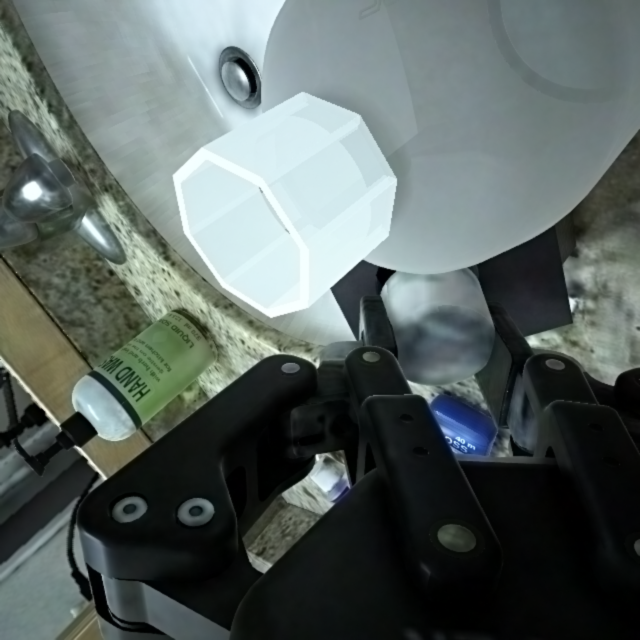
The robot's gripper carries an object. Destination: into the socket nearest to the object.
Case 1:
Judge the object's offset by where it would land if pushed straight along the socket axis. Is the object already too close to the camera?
Yes

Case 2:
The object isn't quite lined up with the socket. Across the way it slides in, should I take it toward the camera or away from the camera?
away

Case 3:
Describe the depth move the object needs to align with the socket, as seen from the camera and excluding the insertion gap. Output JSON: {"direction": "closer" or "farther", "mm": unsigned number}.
{"direction": "farther", "mm": 1.9}
